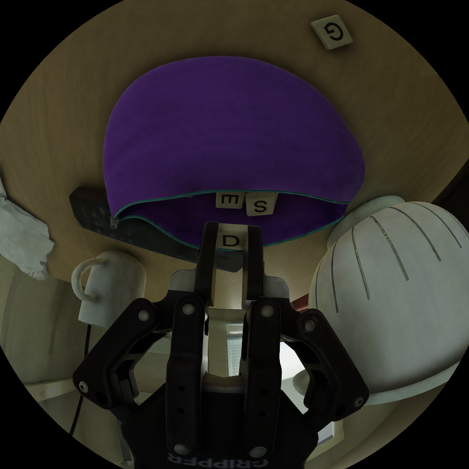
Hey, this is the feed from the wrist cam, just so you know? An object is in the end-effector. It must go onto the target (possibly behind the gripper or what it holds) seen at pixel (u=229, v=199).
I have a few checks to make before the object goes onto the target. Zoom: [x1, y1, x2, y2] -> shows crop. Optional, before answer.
[170, 170, 270, 270]
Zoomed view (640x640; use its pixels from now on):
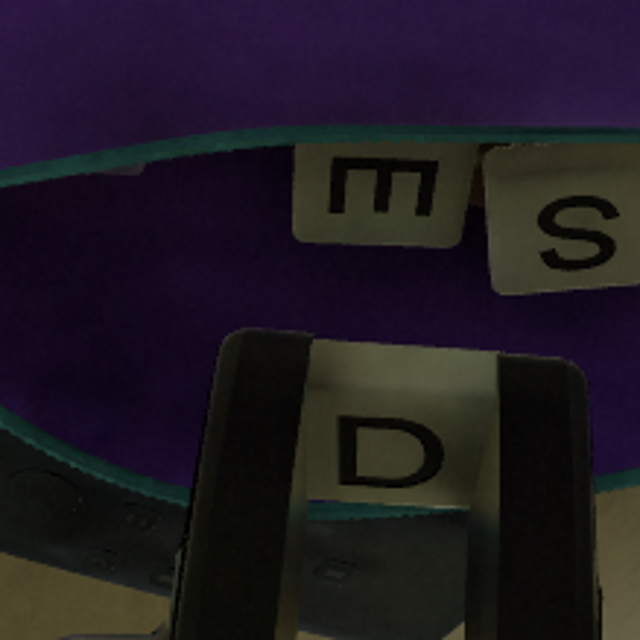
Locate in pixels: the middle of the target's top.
(383,186)
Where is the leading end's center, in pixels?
(395,407)
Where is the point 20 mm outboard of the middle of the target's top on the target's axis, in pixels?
(389,331)
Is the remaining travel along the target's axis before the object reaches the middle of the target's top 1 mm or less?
no
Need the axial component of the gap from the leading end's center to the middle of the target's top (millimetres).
30.0 mm
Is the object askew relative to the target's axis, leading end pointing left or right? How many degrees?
right, 5°
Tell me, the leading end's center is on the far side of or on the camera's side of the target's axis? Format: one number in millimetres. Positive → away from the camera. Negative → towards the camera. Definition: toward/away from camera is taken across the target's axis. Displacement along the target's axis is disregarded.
-1.6
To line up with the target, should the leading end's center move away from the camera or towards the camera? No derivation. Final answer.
away
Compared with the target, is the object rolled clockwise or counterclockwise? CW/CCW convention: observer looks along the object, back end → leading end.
counterclockwise
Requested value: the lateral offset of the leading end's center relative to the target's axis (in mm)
1.6 mm
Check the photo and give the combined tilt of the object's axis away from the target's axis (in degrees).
5°
